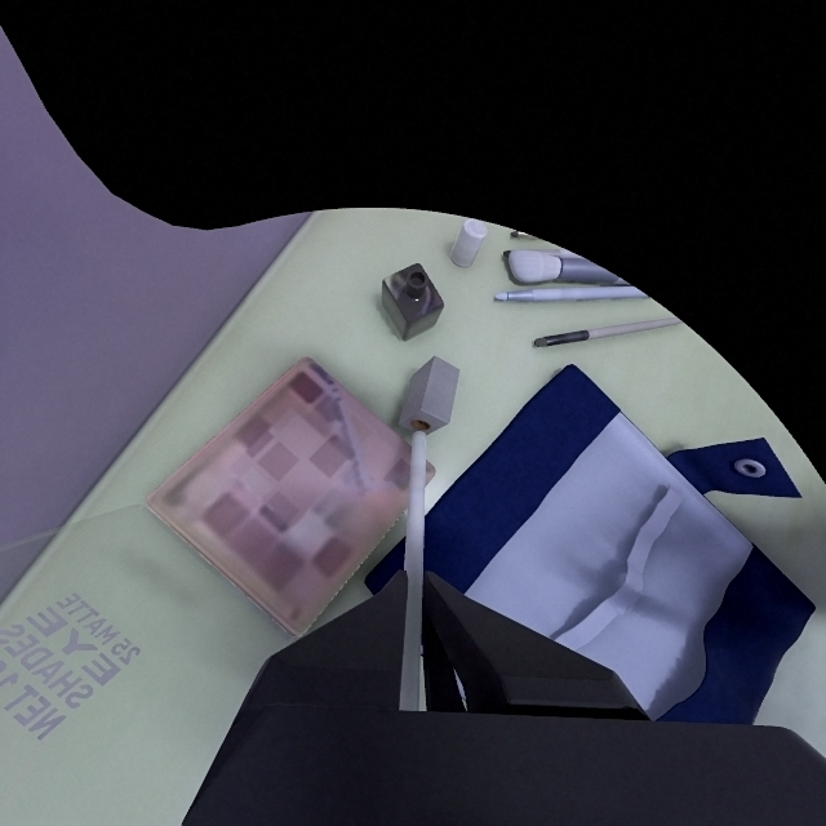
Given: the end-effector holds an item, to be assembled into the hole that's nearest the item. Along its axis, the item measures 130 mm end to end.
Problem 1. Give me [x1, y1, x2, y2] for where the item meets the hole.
[350, 390, 480, 520]
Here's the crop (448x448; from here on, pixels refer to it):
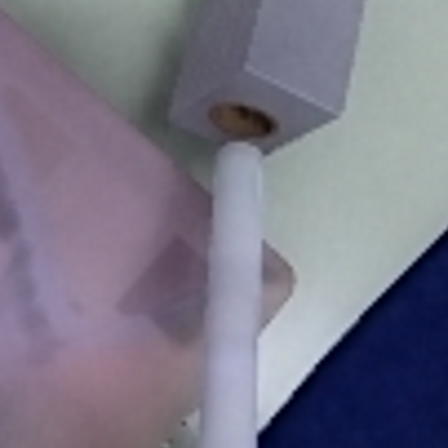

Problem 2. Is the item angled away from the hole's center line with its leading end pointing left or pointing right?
left

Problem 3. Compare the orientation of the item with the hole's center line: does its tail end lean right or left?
right

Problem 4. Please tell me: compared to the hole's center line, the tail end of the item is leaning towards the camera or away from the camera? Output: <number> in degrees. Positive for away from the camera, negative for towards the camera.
-13.1

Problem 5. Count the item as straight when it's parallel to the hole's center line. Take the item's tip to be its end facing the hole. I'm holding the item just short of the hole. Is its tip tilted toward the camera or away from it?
Away from the camera.

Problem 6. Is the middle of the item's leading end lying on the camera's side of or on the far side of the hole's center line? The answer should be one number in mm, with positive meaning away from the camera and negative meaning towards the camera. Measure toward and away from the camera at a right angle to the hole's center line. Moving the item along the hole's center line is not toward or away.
3.5

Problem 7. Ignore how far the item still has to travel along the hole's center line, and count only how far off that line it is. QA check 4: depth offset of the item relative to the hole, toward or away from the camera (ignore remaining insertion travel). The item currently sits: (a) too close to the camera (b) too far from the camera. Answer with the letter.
b

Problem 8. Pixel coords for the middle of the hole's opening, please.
(243, 121)

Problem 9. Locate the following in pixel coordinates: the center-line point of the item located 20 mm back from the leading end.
(235, 263)

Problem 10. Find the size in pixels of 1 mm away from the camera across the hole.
2.9

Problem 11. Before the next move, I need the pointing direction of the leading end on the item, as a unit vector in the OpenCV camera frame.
[0.05, -0.75, 0.66]

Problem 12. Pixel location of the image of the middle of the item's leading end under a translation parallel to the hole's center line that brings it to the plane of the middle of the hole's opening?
(244, 132)
